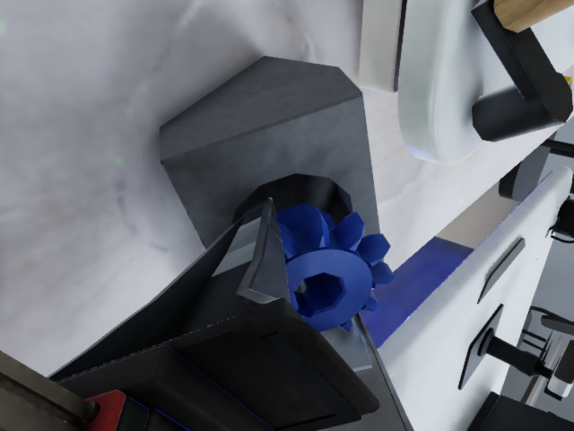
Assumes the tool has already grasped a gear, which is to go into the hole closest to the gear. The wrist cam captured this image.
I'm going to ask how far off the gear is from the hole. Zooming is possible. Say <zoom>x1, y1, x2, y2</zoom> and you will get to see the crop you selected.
<zoom>160, 90, 390, 320</zoom>
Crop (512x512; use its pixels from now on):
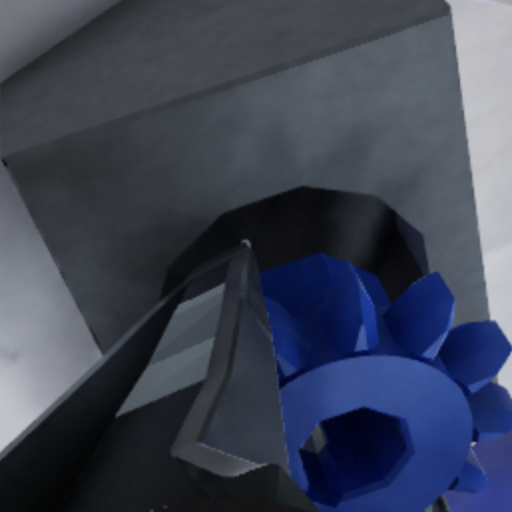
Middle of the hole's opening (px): (296, 309)
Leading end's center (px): (306, 326)
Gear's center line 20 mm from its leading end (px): (336, 407)
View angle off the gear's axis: 38 degrees
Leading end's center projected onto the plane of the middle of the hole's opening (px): (303, 318)
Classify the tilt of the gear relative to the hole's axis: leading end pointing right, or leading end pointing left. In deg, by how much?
0 degrees
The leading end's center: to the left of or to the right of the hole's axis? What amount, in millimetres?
0 mm
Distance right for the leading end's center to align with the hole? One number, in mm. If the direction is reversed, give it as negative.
0
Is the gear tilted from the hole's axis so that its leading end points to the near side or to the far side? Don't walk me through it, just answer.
Far side
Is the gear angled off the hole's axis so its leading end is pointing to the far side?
Yes
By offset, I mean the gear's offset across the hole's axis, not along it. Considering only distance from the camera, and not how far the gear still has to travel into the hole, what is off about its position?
It is too far from the camera
